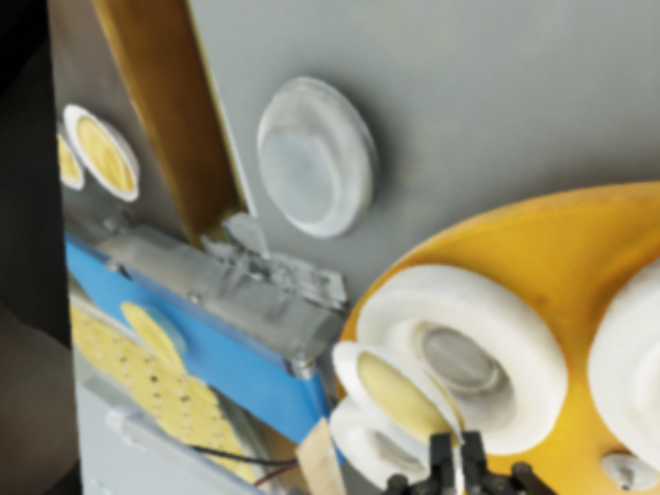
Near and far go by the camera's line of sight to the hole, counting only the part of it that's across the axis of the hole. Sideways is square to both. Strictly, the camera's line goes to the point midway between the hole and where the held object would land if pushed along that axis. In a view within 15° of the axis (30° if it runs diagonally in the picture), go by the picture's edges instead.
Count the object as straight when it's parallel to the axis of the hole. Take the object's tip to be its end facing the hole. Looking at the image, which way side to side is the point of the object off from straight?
Right
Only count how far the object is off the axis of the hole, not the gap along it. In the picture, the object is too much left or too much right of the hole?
Too much left
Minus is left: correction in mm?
9.5 mm
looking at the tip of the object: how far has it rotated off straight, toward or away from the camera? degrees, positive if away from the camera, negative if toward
-9°
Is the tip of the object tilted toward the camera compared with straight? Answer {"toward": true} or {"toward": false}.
{"toward": true}
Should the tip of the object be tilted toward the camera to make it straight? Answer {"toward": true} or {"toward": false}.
{"toward": false}
